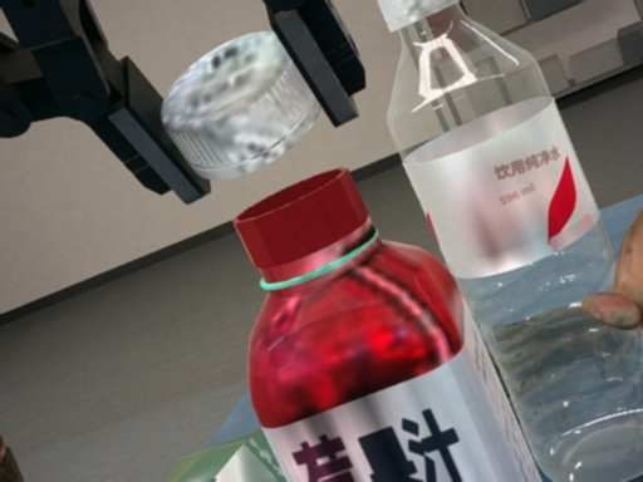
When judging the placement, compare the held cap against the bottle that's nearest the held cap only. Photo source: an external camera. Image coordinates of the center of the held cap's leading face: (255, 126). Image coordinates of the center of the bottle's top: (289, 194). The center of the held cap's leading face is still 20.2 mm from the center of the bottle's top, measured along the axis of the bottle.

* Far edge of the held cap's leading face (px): (237, 98)
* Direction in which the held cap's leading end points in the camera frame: [0.46, 0.67, 0.59]
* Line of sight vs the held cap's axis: 62°
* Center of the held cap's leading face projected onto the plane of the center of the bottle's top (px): (287, 195)
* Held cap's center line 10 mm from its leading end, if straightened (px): (239, 91)
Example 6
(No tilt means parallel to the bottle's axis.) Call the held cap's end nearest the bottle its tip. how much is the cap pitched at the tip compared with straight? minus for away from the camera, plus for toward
-25°
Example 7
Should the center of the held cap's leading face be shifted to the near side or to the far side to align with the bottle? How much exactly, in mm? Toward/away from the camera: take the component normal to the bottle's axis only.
Can't tell exactly from this view: somewhere between 8.0 mm to the near side and 3.0 mm to the far side. I'd look again from closer, or from another side.
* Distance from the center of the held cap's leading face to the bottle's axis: 0.6 mm
